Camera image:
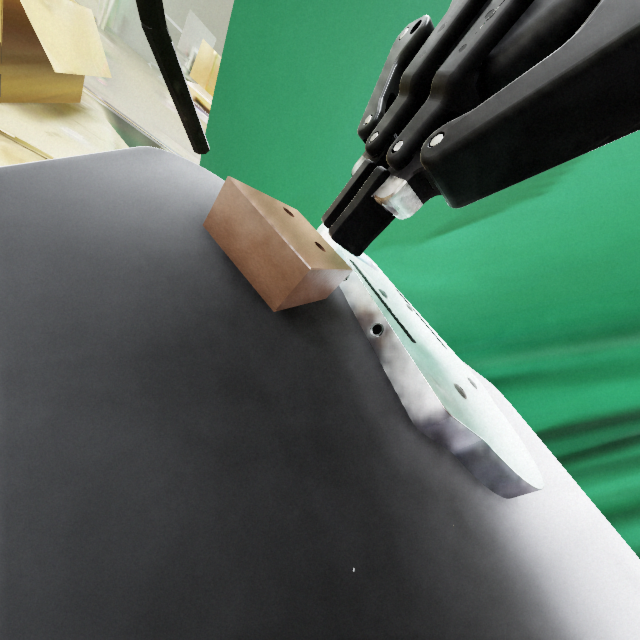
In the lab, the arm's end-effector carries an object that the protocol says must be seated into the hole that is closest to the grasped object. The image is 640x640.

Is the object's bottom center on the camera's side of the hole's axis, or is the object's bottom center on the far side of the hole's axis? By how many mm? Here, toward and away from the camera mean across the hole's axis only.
Hard to tell from this view: probably between 8.0 mm to the camera's side and 4.0 mm to the far side. A closer look or another angle would help.
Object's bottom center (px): [341, 244]
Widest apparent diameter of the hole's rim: 15 px
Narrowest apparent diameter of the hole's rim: 3 px
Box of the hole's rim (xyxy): [314, 241, 325, 251]
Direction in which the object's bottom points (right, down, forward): [-0.64, 0.63, 0.44]
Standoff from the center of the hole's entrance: 9.3 mm
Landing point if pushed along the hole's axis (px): [330, 256]
